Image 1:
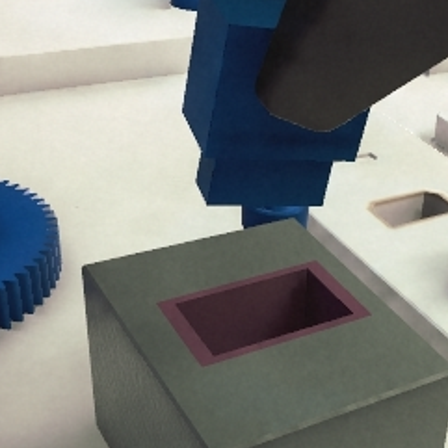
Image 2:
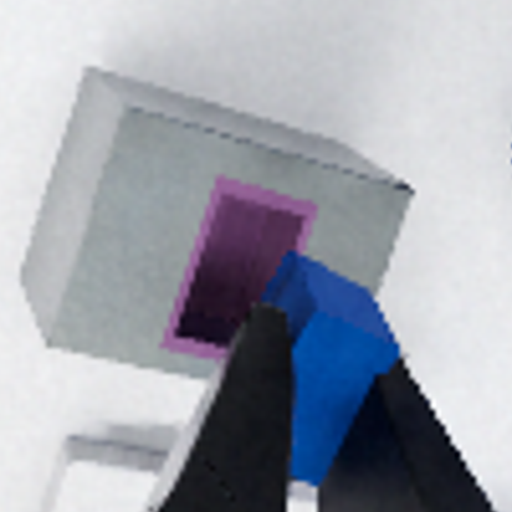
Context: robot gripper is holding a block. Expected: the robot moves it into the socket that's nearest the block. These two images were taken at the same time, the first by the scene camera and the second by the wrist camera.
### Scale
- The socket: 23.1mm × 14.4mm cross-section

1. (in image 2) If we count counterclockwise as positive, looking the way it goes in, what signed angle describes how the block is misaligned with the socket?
-8°
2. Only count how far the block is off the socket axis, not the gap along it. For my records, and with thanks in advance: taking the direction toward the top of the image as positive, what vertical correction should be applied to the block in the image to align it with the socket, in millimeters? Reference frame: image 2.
-2 mm
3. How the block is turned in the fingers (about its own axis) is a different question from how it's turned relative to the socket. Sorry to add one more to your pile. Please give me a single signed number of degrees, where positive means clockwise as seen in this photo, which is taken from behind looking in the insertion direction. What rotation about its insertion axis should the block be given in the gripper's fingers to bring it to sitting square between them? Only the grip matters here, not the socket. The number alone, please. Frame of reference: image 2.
-6
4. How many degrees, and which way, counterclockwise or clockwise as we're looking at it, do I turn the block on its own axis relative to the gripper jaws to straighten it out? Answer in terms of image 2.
6 degrees counterclockwise
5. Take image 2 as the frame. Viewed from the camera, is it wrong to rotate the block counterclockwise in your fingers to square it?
No
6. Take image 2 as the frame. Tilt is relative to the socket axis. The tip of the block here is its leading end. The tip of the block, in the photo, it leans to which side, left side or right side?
right
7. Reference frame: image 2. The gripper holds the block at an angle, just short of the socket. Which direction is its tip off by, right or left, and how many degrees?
Right, 9 degrees
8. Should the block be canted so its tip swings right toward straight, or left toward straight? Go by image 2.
Left
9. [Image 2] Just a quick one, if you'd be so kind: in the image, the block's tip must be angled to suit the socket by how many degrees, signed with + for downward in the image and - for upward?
+4°
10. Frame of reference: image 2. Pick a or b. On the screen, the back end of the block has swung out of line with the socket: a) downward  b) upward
a
